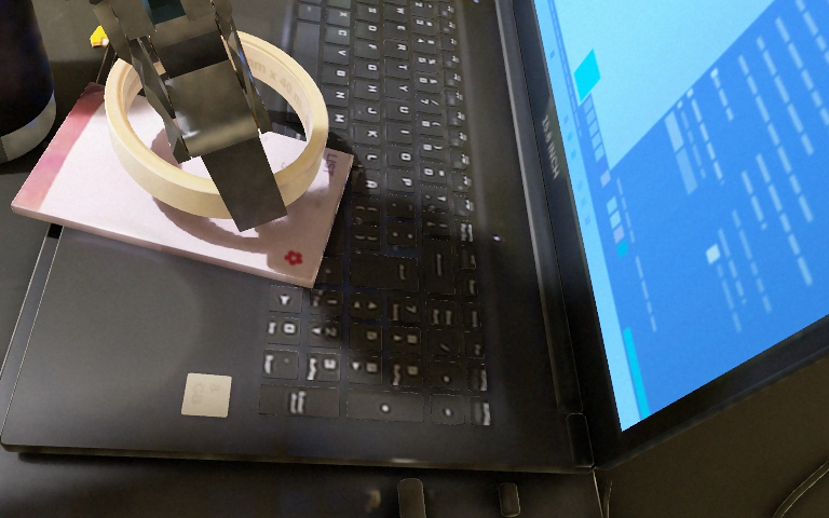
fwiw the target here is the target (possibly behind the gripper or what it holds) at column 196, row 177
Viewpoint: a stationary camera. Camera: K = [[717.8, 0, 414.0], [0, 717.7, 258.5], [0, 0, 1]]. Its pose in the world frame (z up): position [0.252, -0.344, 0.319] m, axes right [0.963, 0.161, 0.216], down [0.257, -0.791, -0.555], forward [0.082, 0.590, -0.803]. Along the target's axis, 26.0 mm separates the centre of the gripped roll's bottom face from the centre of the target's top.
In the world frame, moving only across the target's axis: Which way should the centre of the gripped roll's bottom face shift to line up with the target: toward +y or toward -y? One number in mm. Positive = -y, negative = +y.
9

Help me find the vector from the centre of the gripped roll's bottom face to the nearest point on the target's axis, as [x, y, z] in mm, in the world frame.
[-8.6, -8.9, 0.0]

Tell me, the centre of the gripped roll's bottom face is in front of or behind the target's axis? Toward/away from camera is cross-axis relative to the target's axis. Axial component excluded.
Behind

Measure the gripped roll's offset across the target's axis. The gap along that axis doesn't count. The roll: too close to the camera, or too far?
Too far

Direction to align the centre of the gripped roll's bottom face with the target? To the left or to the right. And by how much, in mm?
11 mm left

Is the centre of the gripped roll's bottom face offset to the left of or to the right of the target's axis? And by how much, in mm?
11 mm right

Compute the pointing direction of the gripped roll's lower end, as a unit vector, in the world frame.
[-0.06, 0.07, -1.00]

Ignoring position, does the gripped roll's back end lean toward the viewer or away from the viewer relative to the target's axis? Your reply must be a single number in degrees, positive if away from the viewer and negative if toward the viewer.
-5

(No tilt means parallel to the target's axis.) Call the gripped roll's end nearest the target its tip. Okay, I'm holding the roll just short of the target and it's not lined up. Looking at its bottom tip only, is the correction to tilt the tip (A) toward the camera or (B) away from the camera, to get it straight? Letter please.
A

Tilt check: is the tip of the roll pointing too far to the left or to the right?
left

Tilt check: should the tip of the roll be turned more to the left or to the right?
right

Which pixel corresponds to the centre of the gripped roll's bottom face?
(219,132)

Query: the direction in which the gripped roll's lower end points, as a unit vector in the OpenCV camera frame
[-0.26, 0.48, 0.84]

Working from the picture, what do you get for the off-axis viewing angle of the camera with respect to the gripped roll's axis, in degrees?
38

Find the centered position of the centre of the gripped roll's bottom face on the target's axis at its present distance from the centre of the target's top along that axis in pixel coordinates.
(194,140)

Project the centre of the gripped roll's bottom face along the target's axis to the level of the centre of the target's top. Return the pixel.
(219,168)

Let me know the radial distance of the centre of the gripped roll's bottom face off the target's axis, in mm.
12

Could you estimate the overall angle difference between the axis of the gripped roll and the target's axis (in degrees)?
5
